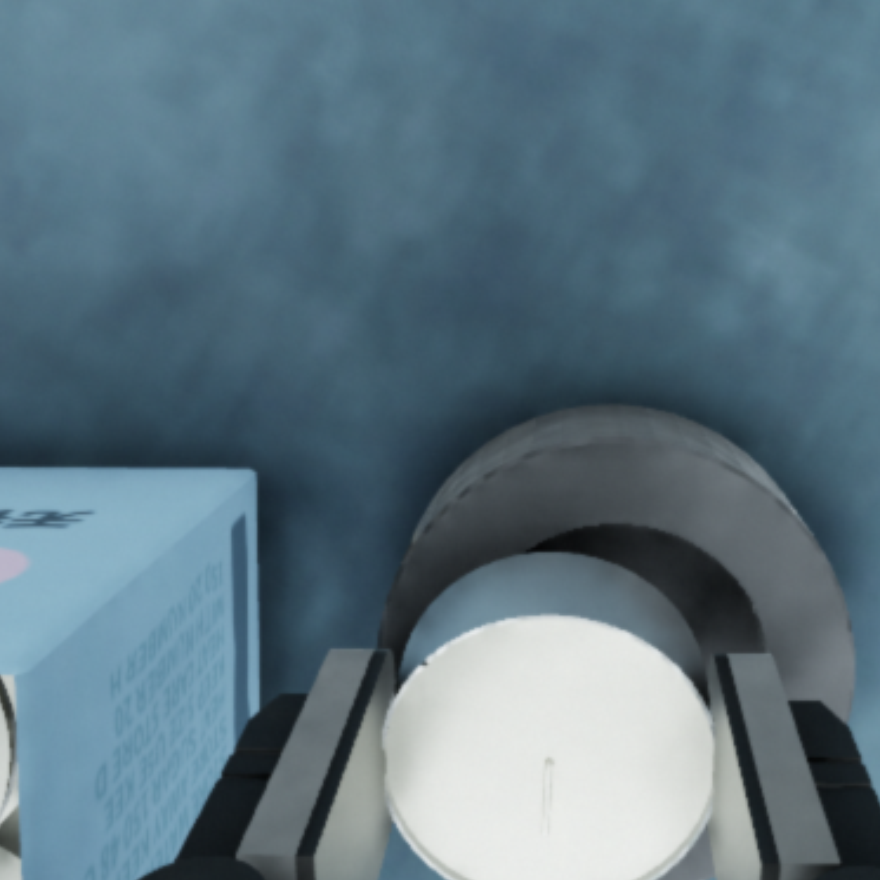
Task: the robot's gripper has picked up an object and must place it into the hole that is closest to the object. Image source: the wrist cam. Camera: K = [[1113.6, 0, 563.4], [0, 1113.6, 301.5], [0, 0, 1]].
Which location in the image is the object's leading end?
(552, 689)
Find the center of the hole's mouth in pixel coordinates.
(615, 674)
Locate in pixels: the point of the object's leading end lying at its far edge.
(558, 819)
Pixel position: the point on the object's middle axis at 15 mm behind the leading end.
(549, 768)
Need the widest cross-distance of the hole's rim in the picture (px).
309 px
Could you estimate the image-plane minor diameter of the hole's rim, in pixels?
295 px
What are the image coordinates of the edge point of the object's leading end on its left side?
(400, 692)
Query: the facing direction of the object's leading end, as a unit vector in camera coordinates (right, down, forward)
[0.02, -0.25, 0.97]
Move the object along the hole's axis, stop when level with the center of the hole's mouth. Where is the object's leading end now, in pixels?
(553, 671)
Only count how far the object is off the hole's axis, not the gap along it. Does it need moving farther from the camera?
Yes.
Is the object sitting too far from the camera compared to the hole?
No
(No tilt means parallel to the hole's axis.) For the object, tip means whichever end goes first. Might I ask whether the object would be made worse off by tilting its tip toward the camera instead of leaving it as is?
Yes
